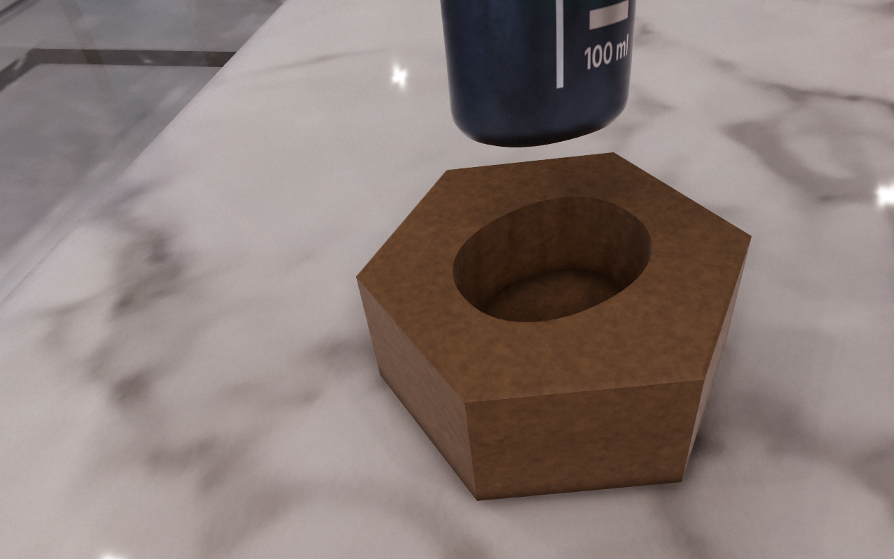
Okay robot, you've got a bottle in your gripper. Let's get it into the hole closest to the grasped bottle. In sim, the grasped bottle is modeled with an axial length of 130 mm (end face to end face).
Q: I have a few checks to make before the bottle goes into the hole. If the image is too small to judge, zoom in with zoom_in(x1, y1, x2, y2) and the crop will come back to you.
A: zoom_in(330, 0, 850, 520)
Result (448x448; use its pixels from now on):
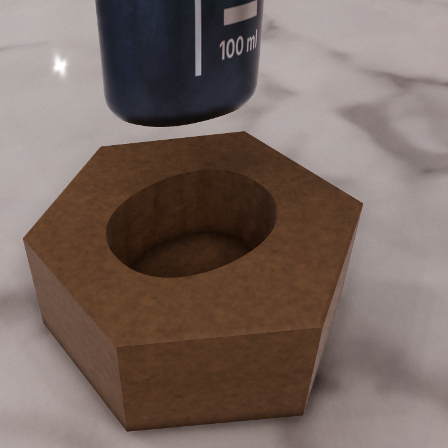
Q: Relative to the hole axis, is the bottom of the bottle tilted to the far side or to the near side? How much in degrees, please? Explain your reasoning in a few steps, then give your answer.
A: Bottom at (180, 105)
20 mm back along its center line: (182, 19)
If it were straight, that would be at (179, 25)
The difference has a component of 7.0 px to the far side
At about 1.93 px/mm, that's 7.0 / 1.93 = 3.6 mm
Its upper end leans asin(3.6 / 20) = 10° that way, so its bottom points to the near side
=> Near side, 10°
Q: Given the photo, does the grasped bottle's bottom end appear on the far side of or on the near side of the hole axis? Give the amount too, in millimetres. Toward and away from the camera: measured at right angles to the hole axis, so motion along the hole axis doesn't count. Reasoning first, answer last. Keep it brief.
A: Bottom at (180, 105), hole at (191, 219)
Gap along the axis ≈ 20.0 mm
Pushed straight in, it lands at (181, 172)
Its miss has a component of 46.2 px to the far side
Scale that way ≈ 2.51 px/mm
Offset = 46.2 / 2.51 = 18.4 mm
=> Far side, 18.4 mm
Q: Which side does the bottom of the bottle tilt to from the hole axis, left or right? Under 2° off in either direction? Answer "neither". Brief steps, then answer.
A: Bottom at (180, 105)
20 mm back along its center line: (182, 19)
If it were straight, that would be at (179, 25)
The difference has a component of 2.5 px right
At about 4.58 px/mm, that's 2.5 / 4.58 = 0.5 mm
Its upper end leans asin(0.5 / 20) = 1° that way, so its bottom points left
=> neither
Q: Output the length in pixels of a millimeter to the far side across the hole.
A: 2.7
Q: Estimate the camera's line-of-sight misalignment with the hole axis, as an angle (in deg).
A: 49°
